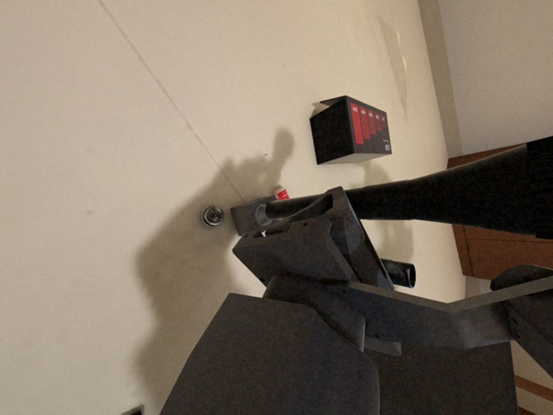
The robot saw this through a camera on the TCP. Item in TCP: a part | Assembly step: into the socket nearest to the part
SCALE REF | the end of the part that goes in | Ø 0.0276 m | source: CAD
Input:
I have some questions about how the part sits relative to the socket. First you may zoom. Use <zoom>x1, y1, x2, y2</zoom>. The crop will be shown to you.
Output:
<zoom>230, 160, 330, 260</zoom>
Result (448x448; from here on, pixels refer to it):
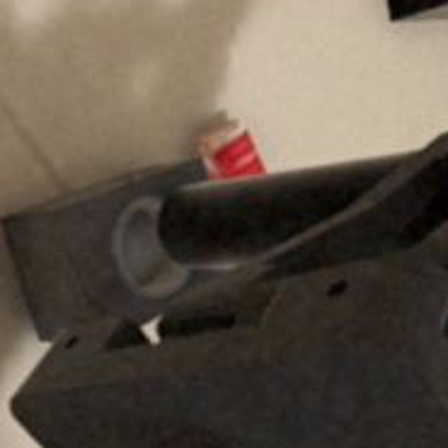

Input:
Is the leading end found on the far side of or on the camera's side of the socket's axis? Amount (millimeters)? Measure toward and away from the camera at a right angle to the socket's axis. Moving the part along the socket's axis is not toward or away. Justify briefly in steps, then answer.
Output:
Leading end at [191, 226], socket at [155, 246]
Gap along the axis ≈ 3.8 mm
Pushed straight in, it lands at [184, 227]
Its miss has a component of 30.3 px away from the camera
Scale that way ≈ 2.42 px/mm
Offset = 30.3 / 2.42 = 12.5 mm
Answer: 12.5 mm to the far side

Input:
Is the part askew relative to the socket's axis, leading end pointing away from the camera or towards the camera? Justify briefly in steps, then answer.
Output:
If it were straight, the part would be seen about 38° from end-on
It's seen about 34° from end-on
Its back end leans 38 - 34 = 4° towards the camera, so its leading end points away from the camera
Answer: away

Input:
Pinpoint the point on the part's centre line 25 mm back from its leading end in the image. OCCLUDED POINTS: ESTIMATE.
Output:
[236, 222]

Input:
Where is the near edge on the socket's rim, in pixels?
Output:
[117, 249]

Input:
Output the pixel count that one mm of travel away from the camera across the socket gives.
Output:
2.5

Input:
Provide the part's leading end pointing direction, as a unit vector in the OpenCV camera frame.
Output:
[-0.58, 0.06, 0.81]

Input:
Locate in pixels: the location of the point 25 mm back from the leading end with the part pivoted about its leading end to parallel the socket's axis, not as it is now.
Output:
[241, 222]
